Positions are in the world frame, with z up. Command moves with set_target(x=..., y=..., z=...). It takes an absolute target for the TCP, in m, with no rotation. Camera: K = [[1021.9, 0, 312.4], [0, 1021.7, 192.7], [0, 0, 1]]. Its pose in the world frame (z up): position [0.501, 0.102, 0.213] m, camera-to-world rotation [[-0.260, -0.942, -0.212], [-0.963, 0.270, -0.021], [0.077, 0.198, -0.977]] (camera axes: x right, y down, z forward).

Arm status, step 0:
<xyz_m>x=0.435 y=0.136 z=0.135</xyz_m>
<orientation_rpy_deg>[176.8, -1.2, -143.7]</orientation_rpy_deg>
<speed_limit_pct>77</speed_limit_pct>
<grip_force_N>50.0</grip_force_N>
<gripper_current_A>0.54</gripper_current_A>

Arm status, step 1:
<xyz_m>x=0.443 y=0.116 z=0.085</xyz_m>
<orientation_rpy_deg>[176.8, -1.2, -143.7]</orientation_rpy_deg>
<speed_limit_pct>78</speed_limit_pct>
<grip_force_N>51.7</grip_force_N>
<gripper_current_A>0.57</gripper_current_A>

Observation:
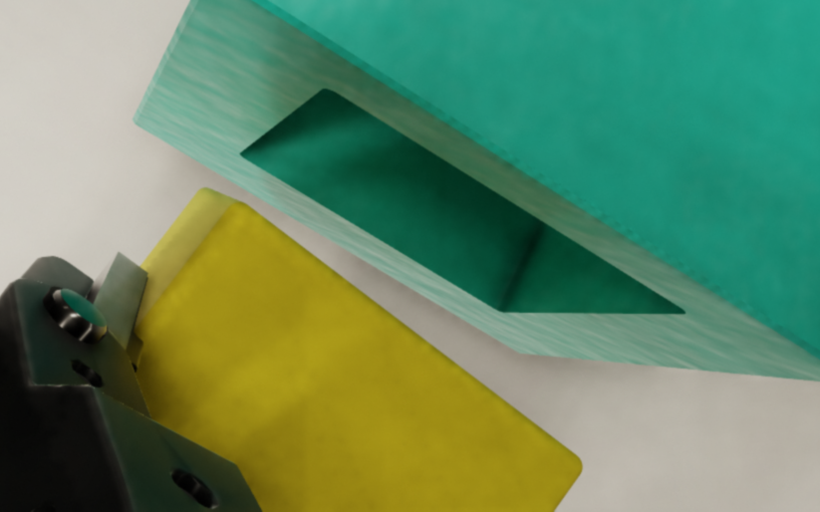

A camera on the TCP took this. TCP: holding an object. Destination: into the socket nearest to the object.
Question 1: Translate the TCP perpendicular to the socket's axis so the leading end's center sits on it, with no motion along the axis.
set_target(x=0.440, y=0.114, z=0.084)

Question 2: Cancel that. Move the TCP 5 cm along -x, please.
set_target(x=0.393, y=0.116, z=0.085)
